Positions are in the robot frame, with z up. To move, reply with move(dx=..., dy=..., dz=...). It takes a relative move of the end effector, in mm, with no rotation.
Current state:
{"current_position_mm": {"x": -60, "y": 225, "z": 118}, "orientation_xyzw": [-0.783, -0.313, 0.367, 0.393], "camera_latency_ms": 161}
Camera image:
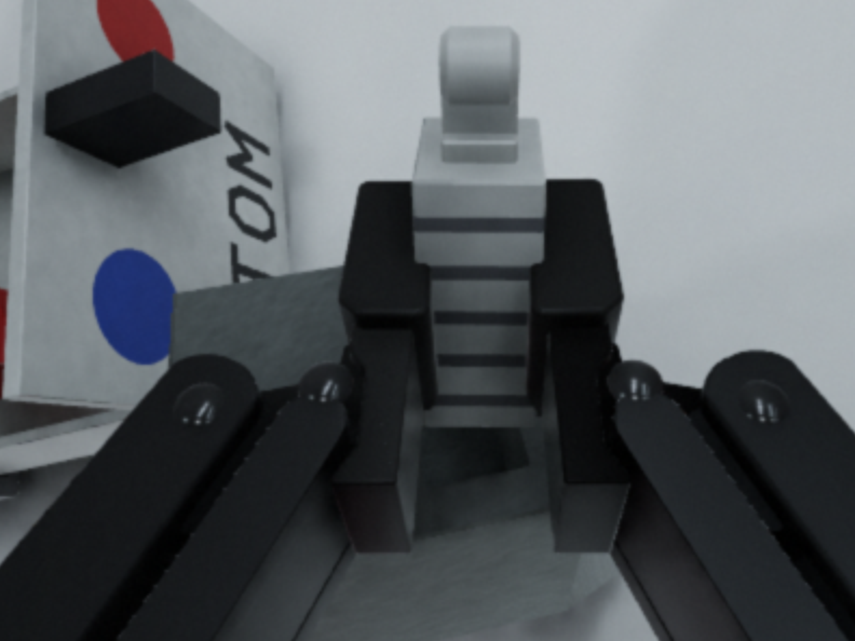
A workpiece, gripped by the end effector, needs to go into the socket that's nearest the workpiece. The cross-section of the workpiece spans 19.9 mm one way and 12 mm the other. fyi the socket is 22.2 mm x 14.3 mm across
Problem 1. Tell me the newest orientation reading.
[-0.783, -0.313, 0.367, 0.393]
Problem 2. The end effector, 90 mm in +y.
move(dx=0, dy=90, dz=0)
